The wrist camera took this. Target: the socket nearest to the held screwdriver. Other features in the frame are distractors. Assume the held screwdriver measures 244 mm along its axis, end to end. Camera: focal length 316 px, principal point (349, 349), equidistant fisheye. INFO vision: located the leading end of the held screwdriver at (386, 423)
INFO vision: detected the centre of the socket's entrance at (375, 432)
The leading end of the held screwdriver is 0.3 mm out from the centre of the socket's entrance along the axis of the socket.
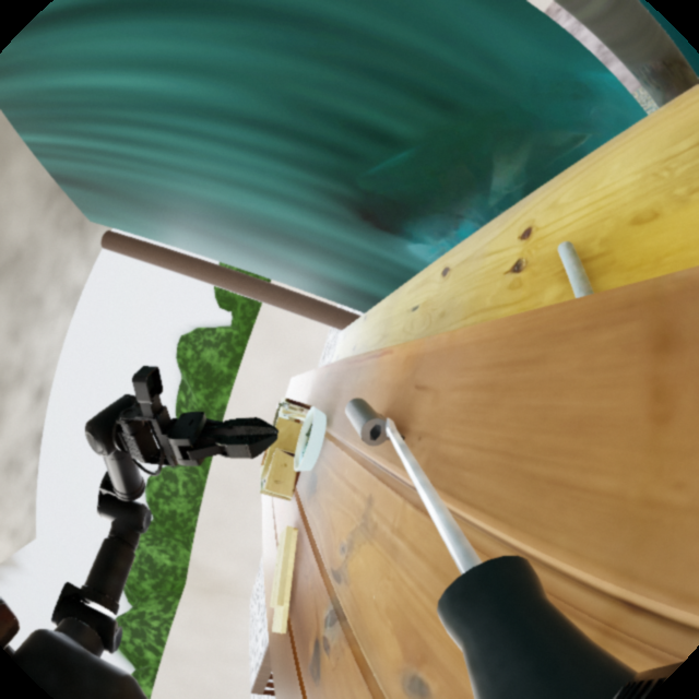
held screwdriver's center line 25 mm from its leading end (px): (393, 434)
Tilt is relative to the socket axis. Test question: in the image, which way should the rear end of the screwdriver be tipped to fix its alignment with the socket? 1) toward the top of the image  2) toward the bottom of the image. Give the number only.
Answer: 2
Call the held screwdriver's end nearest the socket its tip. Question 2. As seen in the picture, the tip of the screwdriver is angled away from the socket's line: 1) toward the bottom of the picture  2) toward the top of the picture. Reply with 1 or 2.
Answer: 1
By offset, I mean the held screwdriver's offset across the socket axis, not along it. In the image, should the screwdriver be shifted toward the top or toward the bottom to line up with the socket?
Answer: Toward the bottom
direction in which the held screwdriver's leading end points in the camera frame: [-0.04, -0.04, 1.00]
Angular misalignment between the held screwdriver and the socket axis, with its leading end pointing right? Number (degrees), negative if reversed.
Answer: 8.7
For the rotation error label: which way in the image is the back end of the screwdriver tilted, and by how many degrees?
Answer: Left, 8.7°
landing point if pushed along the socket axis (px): (386, 422)
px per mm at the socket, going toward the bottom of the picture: 1.4
